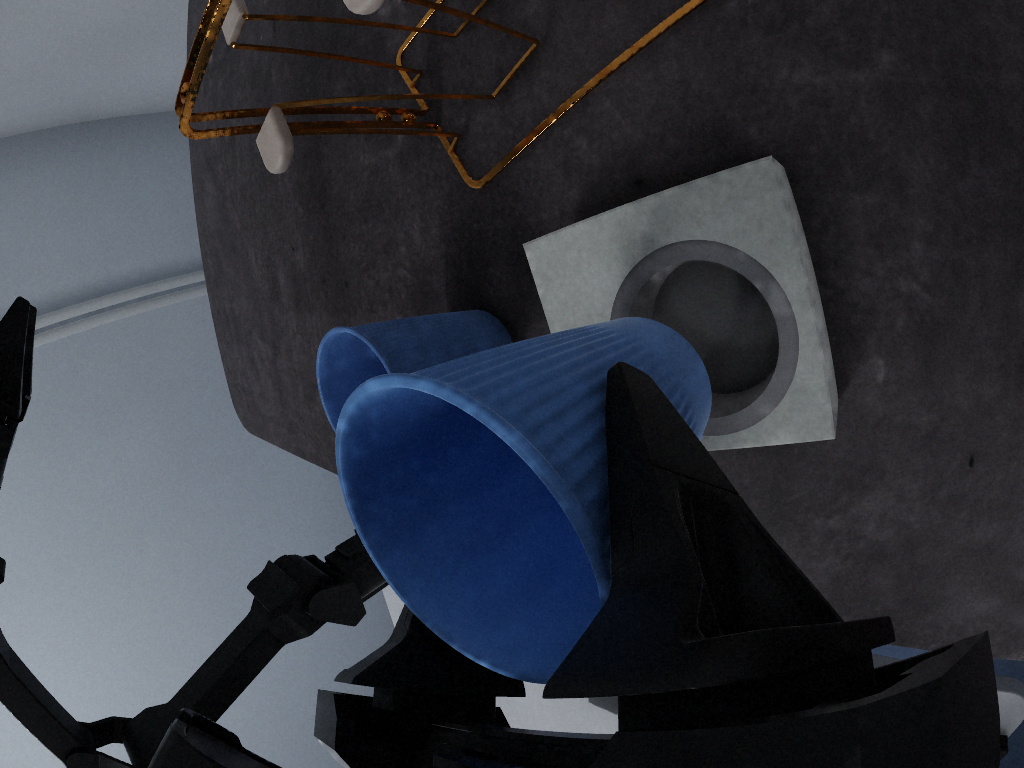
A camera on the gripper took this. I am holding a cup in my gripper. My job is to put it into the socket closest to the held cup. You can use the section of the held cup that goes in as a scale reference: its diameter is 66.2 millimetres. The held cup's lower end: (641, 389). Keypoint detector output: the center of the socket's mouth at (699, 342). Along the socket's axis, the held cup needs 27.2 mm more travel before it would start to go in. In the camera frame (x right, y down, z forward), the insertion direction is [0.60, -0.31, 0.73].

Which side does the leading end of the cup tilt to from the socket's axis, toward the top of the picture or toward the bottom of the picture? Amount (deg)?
1.6° up
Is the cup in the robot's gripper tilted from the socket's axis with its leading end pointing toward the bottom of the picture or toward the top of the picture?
up
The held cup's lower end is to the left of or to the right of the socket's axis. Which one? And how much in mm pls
13.7 mm left
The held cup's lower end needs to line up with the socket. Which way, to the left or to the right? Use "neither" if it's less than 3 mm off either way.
right
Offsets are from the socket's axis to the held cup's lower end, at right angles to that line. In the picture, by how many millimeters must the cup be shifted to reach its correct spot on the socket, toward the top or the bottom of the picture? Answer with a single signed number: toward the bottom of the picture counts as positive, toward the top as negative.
-15.5 mm
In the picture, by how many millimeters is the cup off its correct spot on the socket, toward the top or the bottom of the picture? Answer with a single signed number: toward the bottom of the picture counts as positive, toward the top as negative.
+15.5 mm
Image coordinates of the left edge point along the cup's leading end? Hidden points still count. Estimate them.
(577, 372)
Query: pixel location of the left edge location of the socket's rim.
(626, 326)
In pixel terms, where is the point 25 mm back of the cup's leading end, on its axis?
(613, 414)
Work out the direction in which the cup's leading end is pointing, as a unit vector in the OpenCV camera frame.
[0.60, -0.33, 0.72]
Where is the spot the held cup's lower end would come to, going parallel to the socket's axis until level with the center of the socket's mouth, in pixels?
(665, 369)
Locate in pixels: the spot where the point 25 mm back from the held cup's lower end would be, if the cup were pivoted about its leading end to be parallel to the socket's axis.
(613, 412)
